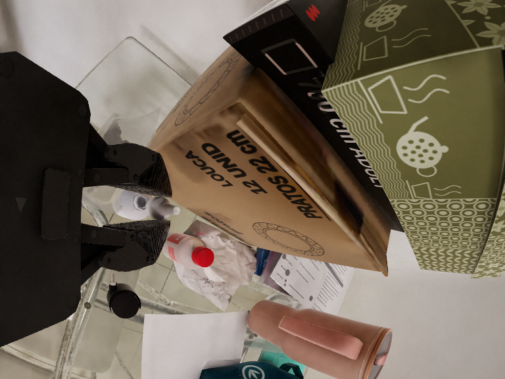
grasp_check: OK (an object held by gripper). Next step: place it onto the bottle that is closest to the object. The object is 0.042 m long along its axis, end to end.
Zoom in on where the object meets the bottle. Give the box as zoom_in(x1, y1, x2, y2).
zoom_in(100, 160, 200, 260)
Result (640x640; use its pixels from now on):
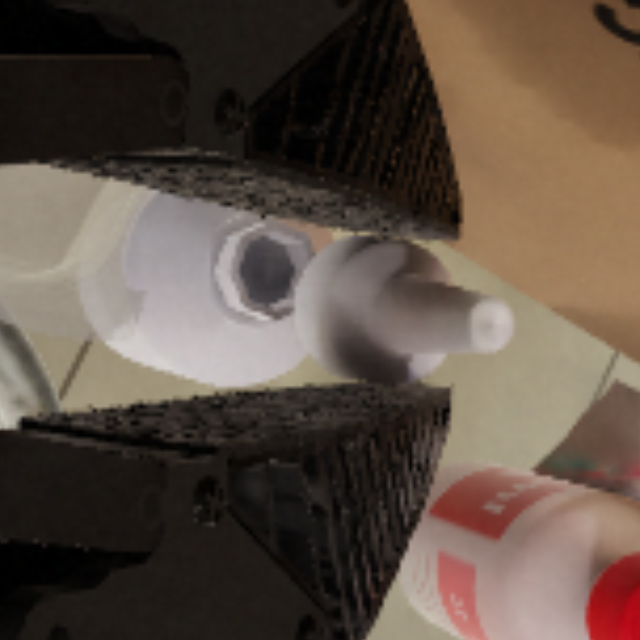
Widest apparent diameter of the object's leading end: 144 px
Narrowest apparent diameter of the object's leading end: 130 px
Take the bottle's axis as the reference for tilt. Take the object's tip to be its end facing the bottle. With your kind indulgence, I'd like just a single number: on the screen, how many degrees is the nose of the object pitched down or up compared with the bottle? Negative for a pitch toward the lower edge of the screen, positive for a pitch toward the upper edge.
+1.9°
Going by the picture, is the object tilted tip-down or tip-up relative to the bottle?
tip-up
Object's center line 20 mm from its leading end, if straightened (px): (402, 309)
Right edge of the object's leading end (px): (422, 308)
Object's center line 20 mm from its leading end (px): (415, 315)
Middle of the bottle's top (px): (275, 270)
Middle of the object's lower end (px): (357, 307)
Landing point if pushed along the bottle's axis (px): (310, 306)
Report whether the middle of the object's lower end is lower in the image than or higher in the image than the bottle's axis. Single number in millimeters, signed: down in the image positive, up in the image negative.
+5
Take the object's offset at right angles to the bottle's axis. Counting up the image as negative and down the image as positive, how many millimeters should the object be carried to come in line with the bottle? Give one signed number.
-5 mm
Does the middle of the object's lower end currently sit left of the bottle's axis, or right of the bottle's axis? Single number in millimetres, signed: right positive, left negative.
+6
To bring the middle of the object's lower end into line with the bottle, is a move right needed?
No
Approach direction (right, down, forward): [-0.65, 0.06, 0.76]
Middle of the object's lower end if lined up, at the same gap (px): (318, 268)
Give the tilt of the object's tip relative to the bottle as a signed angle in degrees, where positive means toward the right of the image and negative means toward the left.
-4.8°
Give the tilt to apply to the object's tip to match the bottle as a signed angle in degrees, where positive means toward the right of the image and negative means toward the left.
+4.8°
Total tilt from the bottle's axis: 5.2°
